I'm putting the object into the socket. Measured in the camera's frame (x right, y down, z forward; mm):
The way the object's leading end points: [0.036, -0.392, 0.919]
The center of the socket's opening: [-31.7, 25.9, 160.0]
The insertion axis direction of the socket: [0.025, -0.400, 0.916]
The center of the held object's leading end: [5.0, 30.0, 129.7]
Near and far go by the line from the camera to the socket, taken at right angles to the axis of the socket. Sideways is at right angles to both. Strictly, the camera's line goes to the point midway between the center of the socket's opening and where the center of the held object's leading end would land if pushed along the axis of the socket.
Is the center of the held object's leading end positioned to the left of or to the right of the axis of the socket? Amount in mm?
Right, 35.1 mm
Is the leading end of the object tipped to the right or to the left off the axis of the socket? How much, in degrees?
Right, 1 deg
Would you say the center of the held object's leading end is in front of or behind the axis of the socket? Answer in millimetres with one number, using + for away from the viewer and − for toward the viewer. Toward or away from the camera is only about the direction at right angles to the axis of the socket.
-15.5
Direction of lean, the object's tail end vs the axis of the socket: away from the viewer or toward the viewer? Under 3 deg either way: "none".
none
